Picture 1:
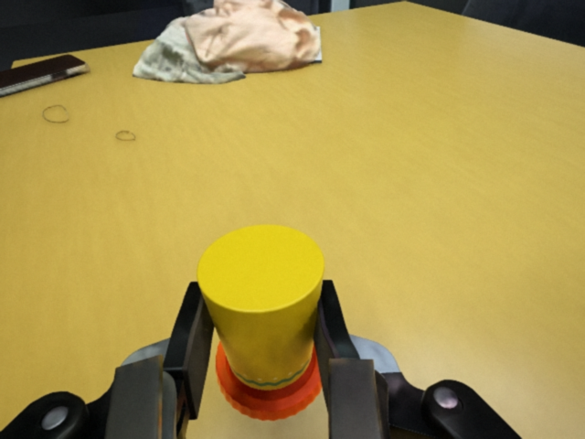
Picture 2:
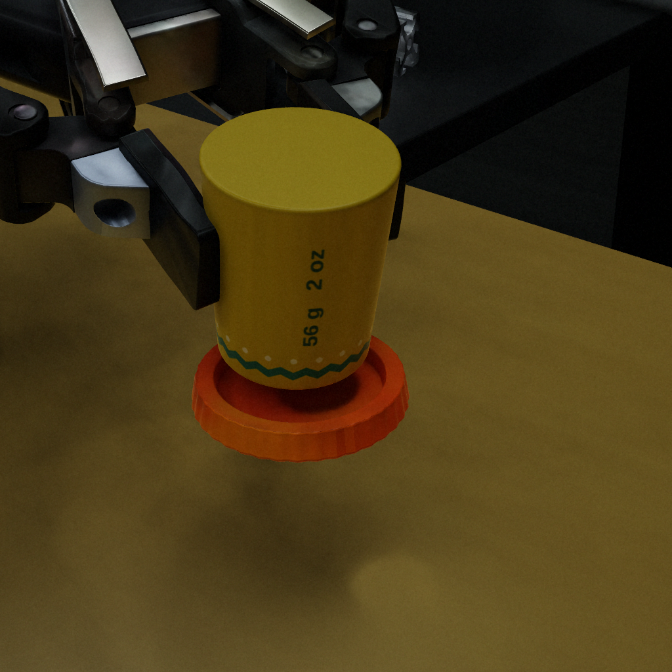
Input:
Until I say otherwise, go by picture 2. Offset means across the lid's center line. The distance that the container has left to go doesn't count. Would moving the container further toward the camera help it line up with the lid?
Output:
Yes
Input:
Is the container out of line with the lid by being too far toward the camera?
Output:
No
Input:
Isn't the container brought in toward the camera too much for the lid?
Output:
No
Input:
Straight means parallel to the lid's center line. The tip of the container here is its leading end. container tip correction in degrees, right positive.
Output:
3
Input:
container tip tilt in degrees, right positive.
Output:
-3
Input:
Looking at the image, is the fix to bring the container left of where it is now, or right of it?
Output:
The fix is to bring it right.
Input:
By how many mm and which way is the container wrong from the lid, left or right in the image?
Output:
1.3 mm left
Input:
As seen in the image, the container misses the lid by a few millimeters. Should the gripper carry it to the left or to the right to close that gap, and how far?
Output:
To the right, 1.3 mm
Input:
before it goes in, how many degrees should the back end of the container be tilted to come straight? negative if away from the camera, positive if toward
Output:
-7°
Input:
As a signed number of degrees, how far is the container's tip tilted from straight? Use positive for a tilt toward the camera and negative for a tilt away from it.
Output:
-7°
